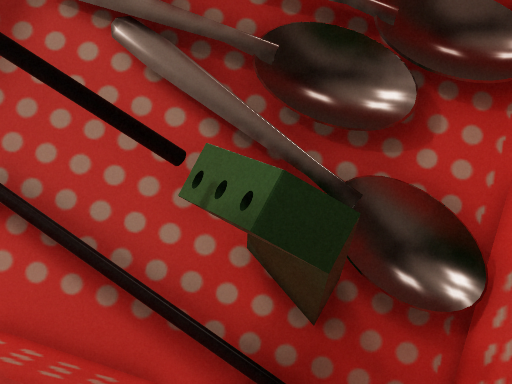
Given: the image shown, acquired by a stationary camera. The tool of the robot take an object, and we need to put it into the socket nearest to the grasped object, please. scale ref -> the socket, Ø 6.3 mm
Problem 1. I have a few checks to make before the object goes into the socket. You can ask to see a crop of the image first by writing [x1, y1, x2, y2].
[120, 90, 270, 240]
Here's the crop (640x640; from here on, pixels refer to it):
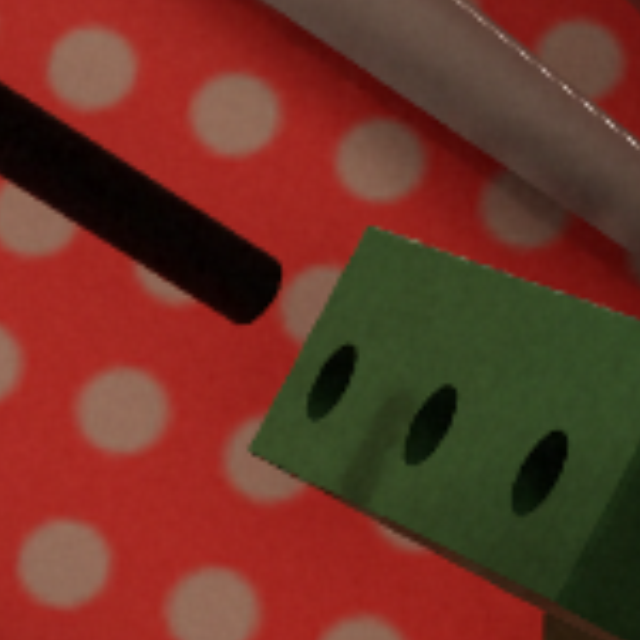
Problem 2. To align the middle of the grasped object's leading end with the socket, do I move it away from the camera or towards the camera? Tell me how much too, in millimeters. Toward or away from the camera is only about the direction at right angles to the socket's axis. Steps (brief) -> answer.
Leading end at (258, 293), socket at (430, 425)
Gap along the axis ≈ 13.7 mm
Pushed straight in, it lands at (419, 382)
Its miss has a component of 29.7 px away from the camera
Scale that way ≈ 5.48 px/mm
Offset = 29.7 / 5.48 = 5.4 mm
Final answer: 5.4 mm towards
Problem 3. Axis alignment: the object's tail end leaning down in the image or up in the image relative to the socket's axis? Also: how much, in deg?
3 degrees up
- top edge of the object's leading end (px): (279, 259)
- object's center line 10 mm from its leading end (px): (148, 223)
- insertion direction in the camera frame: [0.80, 0.45, 0.41]
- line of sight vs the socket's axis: 67 degrees
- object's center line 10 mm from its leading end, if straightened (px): (137, 226)
